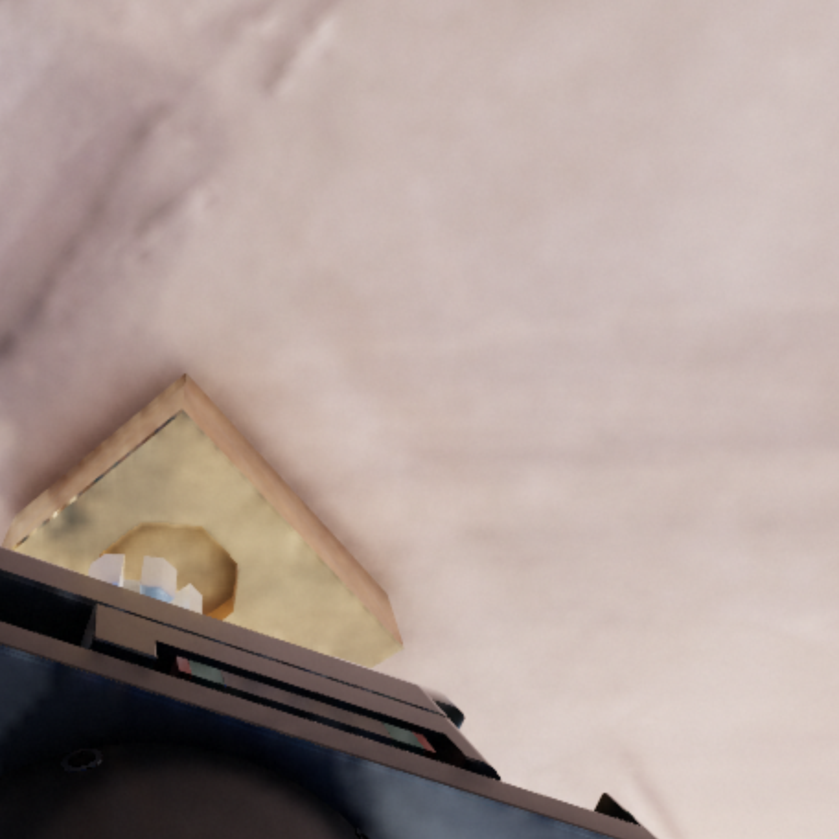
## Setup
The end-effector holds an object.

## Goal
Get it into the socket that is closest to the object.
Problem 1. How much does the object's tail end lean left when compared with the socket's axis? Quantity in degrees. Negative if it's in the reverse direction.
-0.4
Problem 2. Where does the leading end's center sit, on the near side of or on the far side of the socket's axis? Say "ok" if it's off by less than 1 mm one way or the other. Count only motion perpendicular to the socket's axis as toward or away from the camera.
near side
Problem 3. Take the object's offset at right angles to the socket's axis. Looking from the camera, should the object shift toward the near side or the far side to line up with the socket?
Far side
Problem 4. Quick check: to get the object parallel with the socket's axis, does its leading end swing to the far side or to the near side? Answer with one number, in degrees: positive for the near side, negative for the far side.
0.0
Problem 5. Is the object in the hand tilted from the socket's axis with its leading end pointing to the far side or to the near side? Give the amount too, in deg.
0.0°
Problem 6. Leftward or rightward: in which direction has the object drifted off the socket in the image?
Leftward
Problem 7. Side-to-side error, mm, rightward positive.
-7.4 mm
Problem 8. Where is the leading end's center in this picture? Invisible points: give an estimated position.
[132, 612]
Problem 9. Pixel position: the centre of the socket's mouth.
[167, 583]
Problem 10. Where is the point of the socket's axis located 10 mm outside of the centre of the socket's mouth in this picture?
[165, 606]
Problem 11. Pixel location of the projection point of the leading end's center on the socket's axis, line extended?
[161, 644]
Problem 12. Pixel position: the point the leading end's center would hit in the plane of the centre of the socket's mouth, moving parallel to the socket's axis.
[141, 553]
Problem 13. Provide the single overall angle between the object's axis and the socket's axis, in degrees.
0.4
